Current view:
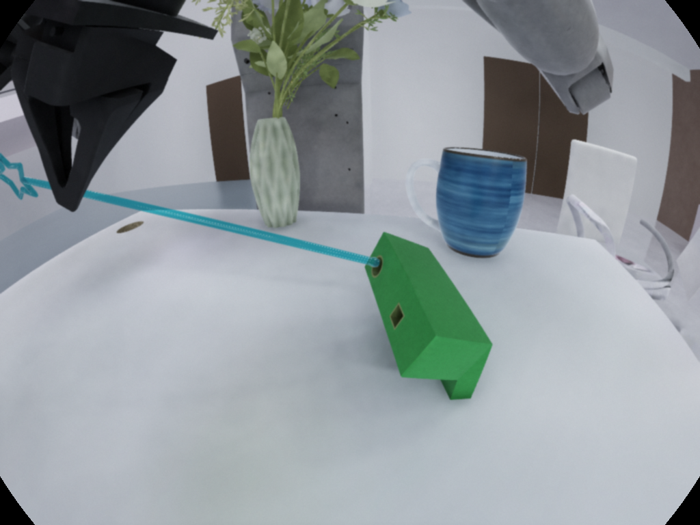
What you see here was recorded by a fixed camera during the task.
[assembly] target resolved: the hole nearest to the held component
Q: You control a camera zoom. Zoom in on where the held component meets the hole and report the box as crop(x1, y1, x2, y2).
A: crop(310, 210, 410, 310)
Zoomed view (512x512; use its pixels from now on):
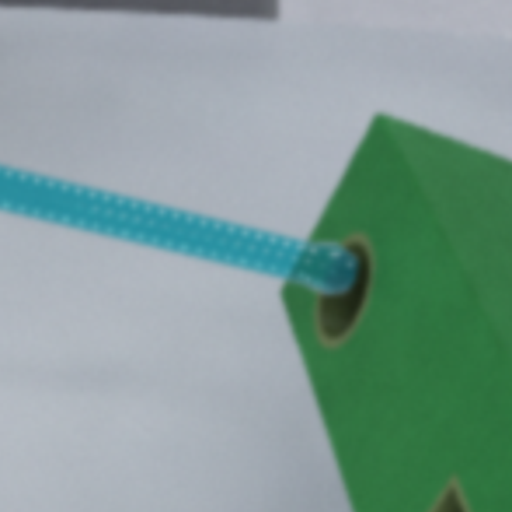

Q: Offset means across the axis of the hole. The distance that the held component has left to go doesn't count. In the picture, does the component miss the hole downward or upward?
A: It misses upward in the picture.

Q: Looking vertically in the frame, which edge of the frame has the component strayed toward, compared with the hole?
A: The top edge

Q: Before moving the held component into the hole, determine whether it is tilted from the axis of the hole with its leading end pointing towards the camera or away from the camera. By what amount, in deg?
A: 1.8 deg towards

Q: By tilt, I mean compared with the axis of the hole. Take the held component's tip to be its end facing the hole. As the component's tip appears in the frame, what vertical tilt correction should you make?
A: Tip tilted down

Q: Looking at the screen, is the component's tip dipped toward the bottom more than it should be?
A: No

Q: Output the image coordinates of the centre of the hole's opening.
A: [343, 290]

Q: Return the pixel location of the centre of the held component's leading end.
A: [353, 274]

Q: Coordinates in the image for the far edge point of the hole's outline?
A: [323, 284]

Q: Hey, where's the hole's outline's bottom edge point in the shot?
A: [329, 338]

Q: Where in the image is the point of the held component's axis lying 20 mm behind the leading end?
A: [162, 227]

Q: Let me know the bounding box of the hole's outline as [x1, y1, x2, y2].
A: [319, 242, 369, 338]

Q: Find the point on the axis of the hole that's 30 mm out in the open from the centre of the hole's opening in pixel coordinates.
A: [62, 206]

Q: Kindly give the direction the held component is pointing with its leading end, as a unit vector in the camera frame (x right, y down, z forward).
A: [0.92, 0.22, 0.31]

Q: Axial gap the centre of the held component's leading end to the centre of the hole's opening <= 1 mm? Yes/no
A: yes

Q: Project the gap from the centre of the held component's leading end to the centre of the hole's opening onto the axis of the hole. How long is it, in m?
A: 0.0008 m

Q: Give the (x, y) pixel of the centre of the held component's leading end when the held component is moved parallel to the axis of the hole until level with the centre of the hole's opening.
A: [360, 276]

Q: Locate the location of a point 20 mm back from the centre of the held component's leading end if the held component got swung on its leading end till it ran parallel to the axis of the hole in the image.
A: [167, 217]
